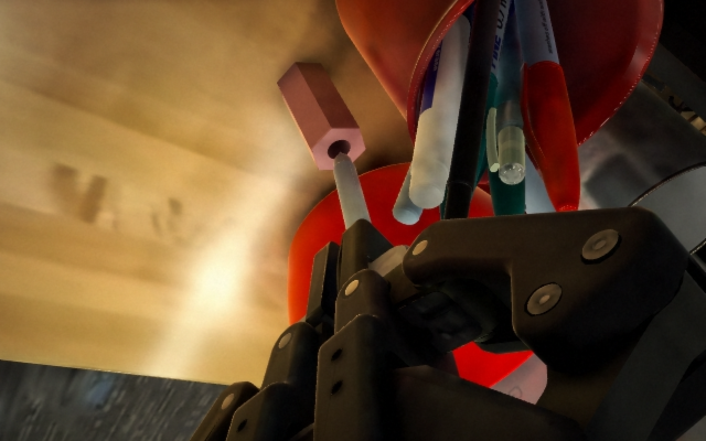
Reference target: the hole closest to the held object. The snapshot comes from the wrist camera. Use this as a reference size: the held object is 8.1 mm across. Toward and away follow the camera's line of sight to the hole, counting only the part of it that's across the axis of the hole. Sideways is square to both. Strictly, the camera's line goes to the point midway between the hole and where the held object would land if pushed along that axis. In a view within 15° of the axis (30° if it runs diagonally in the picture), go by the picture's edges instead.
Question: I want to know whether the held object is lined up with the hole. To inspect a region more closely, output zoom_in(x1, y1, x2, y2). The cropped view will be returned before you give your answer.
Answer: zoom_in(290, 90, 410, 210)
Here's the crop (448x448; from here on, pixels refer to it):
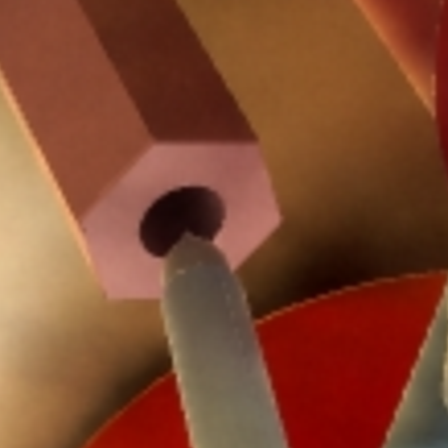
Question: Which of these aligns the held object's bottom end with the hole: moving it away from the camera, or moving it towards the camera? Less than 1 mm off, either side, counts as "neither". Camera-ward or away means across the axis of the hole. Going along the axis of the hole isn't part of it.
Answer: neither
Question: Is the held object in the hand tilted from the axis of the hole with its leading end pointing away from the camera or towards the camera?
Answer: away
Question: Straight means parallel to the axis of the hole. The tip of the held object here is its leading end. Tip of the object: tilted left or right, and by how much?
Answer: Right by 7°
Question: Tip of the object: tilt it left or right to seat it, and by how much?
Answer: Left by 7°
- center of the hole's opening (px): (182, 222)
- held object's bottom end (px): (186, 234)
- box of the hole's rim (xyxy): [138, 185, 225, 259]
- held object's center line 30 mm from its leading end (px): (224, 387)
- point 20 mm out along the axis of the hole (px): (253, 354)
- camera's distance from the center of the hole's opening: 25.0 cm
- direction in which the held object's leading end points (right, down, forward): [-0.13, -0.54, 0.83]
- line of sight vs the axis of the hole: 45°
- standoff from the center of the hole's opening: 0.001 m
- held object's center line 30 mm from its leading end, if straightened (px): (297, 438)
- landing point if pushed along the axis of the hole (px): (181, 225)
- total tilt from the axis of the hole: 19°
